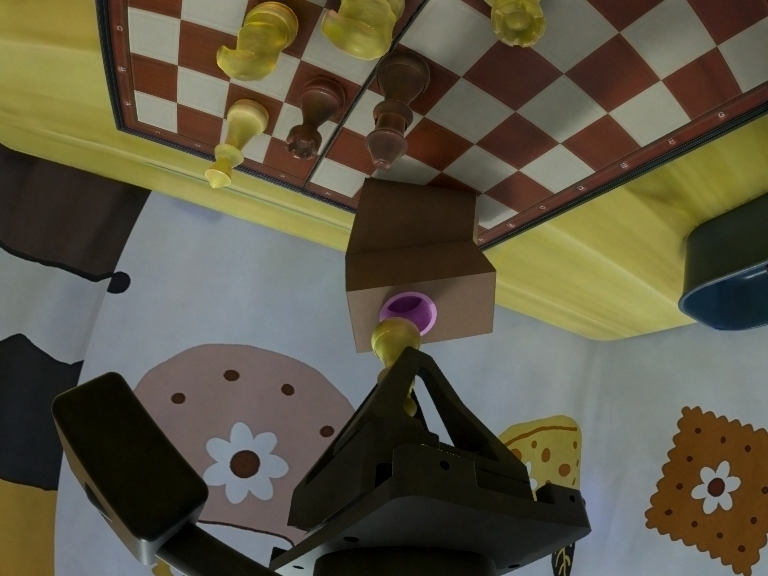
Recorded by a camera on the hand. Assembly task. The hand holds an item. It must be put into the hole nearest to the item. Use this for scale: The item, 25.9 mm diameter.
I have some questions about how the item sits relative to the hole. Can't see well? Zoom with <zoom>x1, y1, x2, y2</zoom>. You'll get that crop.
<zoom>310, 270, 450, 410</zoom>
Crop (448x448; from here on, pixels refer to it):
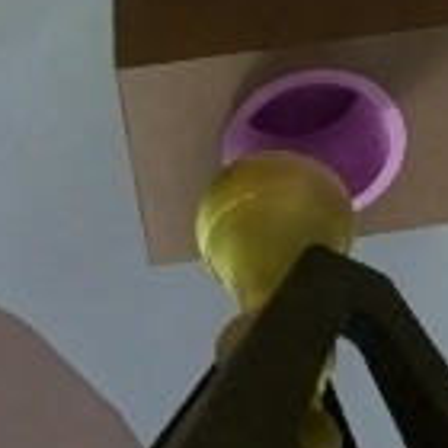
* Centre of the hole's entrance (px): (314, 149)
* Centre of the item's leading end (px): (276, 209)
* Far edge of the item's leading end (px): (290, 265)
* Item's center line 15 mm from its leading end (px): (276, 268)
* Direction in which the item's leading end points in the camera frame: [0.03, -0.51, 0.86]
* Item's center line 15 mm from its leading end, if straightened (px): (288, 266)
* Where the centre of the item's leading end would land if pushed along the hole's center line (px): (268, 174)

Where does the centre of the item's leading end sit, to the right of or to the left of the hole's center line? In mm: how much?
Left, 8.6 mm

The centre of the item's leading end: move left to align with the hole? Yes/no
No

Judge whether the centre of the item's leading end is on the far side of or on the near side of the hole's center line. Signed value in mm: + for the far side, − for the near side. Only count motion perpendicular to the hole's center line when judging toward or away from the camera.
+2.8

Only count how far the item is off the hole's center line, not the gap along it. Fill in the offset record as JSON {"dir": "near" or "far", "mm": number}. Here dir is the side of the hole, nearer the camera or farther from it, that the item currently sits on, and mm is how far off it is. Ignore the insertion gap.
{"dir": "far", "mm": 2.8}
